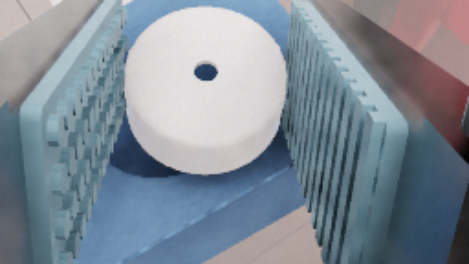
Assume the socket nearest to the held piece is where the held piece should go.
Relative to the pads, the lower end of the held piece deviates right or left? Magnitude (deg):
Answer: 0 deg

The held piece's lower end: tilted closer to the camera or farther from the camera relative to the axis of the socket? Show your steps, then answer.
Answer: Lower end at (204, 102)
10 mm back along its center line: (205, 75)
If it were straight, that would be at (195, 73)
The difference has a component of 4.0 px closer to the camera
At about 4.6 px/mm, that's 4.0 / 4.6 = 0.9 mm
Its top leans asin(0.9 / 10) = 5° that way, so its lower end points farther from the camera
=> Farther

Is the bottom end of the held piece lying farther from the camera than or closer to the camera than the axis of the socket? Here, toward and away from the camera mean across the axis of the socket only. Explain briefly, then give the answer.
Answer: Lower end at (204, 102), socket at (162, 103)
Gap along the axis ≈ 7.9 mm
Pushed straight in, it lands at (209, 122)
Its miss has a component of 33.5 px closer to the camera
Scale that way ≈ 4.05 px/mm
Offset = 33.5 / 4.05 = 8.3 mm
=> Closer

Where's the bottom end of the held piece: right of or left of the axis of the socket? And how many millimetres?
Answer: Right, 8.0 mm

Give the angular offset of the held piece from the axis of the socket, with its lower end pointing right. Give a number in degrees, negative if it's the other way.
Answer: -9

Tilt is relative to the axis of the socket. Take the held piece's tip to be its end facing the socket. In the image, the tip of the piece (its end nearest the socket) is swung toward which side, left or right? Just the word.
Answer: left

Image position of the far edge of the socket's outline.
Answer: (142, 41)

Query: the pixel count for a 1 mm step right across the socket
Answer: 4.7

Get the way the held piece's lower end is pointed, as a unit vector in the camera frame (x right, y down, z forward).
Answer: [0.00, 0.38, 0.93]

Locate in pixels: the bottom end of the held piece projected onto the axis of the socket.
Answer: (154, 83)
